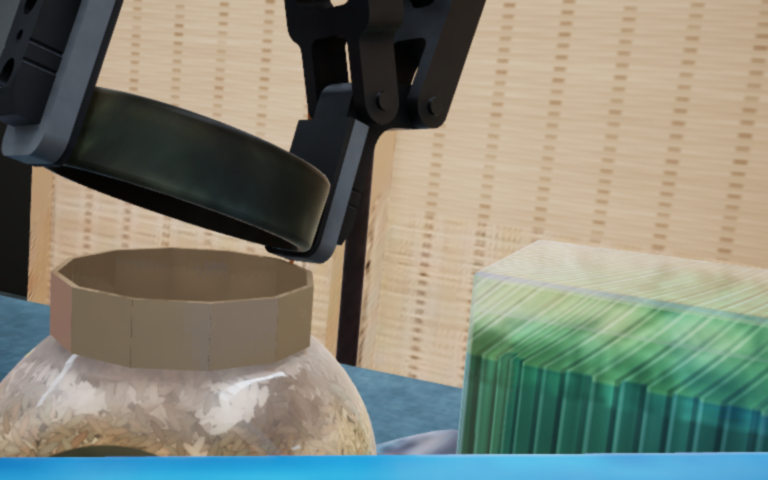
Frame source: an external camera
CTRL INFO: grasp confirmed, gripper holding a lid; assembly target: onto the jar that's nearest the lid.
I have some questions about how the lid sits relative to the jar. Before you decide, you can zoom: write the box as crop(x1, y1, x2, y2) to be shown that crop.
crop(0, 0, 450, 450)
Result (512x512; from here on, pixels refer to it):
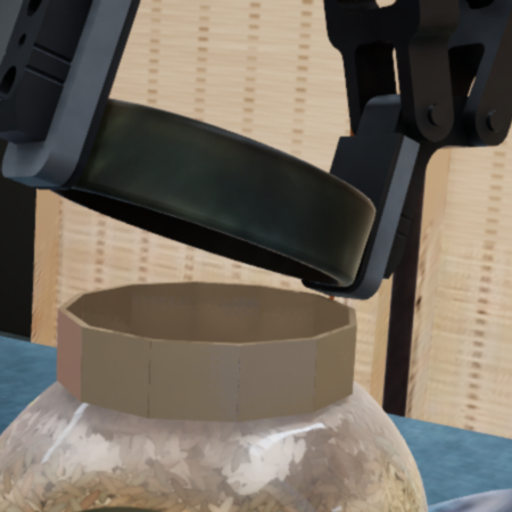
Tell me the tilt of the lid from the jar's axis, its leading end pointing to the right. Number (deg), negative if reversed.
-16
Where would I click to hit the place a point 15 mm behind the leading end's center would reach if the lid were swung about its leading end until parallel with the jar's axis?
[202, 165]
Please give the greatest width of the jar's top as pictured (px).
296 px
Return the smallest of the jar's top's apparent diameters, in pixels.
62 px
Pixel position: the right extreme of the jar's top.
[357, 313]
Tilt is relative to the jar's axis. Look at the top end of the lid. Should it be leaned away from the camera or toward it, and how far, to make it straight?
Toward the camera, 13 degrees
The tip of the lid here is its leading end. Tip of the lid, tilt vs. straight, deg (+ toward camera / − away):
13°
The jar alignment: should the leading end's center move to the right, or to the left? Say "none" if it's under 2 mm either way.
right
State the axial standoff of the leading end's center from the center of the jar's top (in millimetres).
13 mm
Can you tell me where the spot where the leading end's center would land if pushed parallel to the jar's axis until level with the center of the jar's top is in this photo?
[197, 301]
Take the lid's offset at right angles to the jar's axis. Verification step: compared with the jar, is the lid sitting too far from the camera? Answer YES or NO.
YES
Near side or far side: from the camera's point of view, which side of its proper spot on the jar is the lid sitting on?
Far side
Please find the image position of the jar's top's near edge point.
[214, 344]
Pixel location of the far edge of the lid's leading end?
[191, 246]
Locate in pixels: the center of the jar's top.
[214, 308]
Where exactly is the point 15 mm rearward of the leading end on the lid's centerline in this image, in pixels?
[223, 170]
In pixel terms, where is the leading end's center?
[199, 238]
